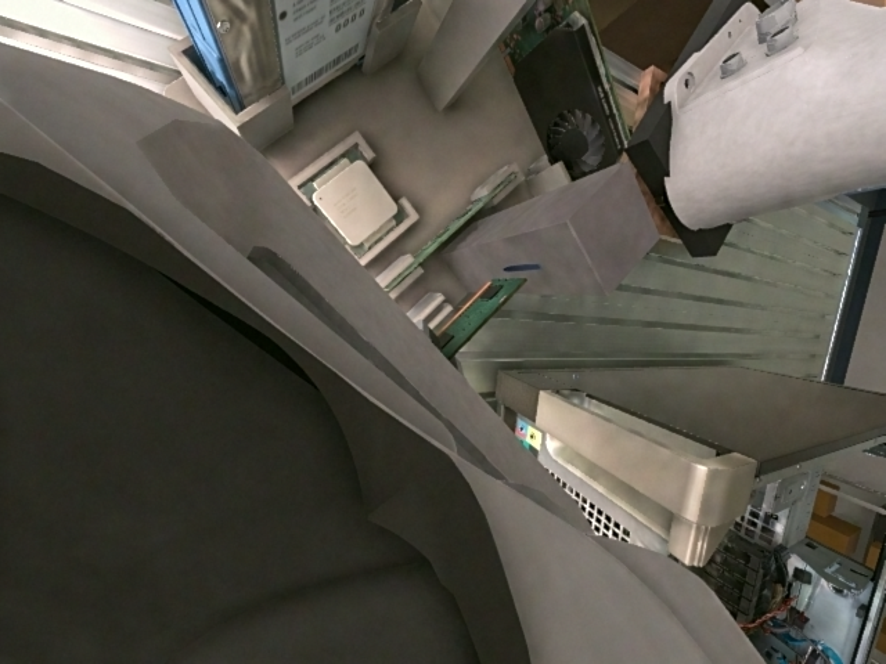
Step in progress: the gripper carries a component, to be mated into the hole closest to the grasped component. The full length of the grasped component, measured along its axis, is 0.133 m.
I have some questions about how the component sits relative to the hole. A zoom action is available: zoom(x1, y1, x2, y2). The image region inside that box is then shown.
zoom(390, 170, 590, 370)
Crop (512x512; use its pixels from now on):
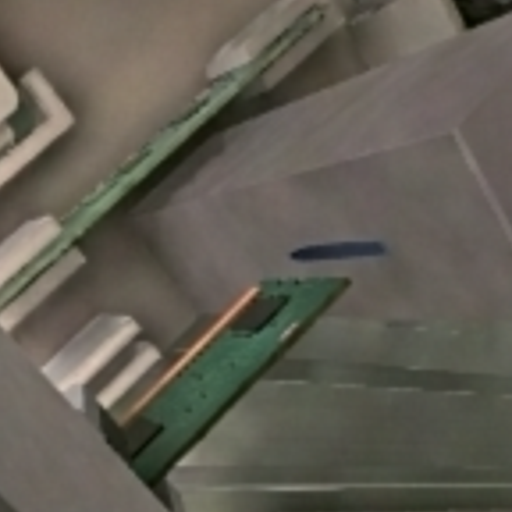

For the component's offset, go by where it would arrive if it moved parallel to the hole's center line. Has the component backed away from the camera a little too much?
No

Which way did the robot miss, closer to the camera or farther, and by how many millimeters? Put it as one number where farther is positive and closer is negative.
-7.7 mm

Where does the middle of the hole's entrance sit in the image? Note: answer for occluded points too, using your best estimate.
[332, 251]

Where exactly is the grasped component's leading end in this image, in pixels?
[303, 280]

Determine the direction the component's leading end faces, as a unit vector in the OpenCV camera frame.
[0.69, -0.70, 0.18]

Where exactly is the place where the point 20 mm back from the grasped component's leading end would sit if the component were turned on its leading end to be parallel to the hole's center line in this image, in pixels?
[238, 346]

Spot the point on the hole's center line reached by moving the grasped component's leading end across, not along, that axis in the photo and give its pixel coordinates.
[291, 292]

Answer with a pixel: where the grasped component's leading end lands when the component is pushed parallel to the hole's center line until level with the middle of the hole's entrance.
[345, 237]

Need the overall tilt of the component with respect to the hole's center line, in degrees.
1 degree
